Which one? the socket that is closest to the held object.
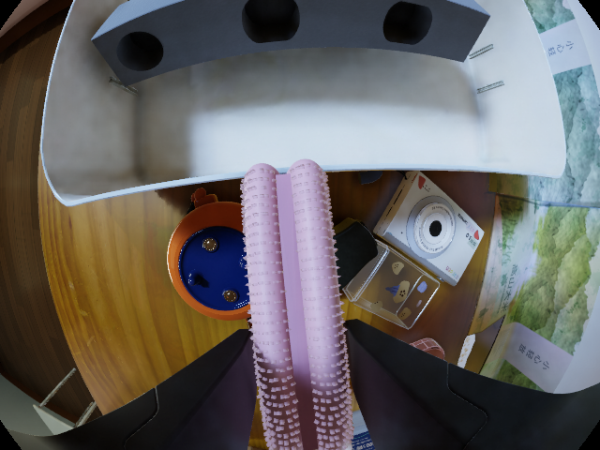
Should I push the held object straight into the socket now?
No. Move the held object 4 mm toward the viewer. Then guide it straight in.
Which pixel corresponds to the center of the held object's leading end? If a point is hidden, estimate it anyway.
(283, 170)
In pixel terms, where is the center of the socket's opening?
(270, 20)
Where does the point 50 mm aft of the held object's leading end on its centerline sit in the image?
(299, 339)
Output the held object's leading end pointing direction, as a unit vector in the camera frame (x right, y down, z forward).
[-0.10, -0.96, 0.24]
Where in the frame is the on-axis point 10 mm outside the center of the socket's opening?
(271, 28)
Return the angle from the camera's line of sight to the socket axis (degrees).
27.1°
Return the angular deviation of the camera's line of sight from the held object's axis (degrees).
62.8°
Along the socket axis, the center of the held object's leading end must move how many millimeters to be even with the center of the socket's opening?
90 mm
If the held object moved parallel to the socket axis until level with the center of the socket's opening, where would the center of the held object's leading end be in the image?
(272, 25)
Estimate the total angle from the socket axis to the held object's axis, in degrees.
0.8°
